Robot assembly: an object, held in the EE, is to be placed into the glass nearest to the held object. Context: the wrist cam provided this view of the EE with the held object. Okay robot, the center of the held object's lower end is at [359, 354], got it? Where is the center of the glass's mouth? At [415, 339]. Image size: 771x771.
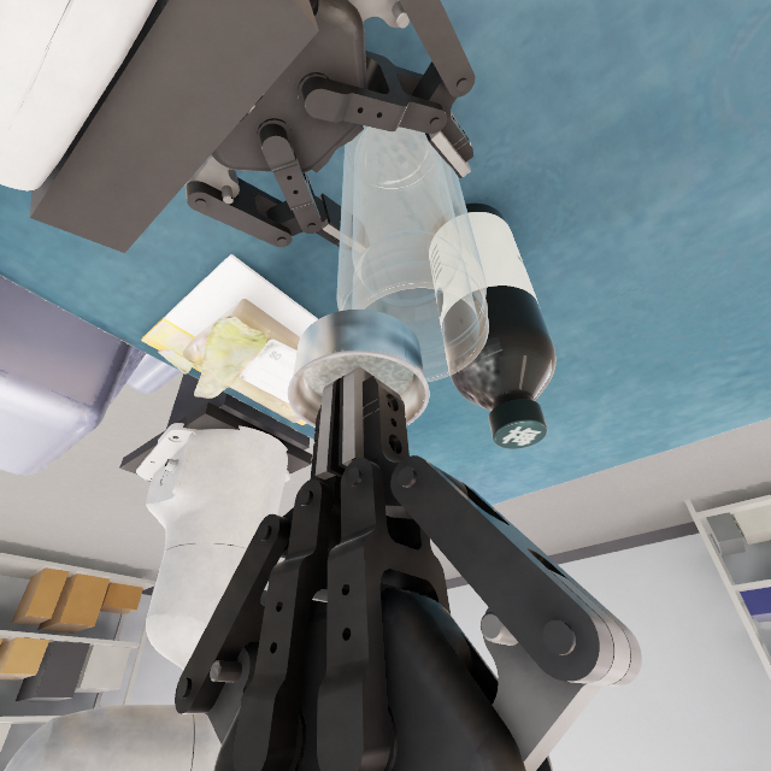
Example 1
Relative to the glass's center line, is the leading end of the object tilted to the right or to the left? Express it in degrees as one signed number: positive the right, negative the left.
0.4
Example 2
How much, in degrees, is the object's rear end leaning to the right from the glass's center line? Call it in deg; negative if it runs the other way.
-0.4
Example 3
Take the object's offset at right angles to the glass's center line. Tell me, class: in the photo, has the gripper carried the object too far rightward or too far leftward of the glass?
It has carried it too far leftward.
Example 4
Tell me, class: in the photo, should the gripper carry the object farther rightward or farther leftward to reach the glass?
It should carry it farther rightward.
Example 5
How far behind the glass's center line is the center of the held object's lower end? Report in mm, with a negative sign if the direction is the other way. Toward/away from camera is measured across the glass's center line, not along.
-7.1
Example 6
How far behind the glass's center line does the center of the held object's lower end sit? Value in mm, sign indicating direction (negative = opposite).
-7.1
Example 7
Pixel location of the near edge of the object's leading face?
[353, 309]
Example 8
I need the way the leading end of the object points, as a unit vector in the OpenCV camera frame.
[-0.03, -0.79, 0.61]
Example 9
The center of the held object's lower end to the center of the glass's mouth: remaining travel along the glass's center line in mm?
13.0 mm
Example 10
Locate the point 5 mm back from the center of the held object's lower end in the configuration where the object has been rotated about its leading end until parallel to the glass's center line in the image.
[359, 364]
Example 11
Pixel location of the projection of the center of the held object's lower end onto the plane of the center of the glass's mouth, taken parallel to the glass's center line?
[359, 330]
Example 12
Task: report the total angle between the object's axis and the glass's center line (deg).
0.4
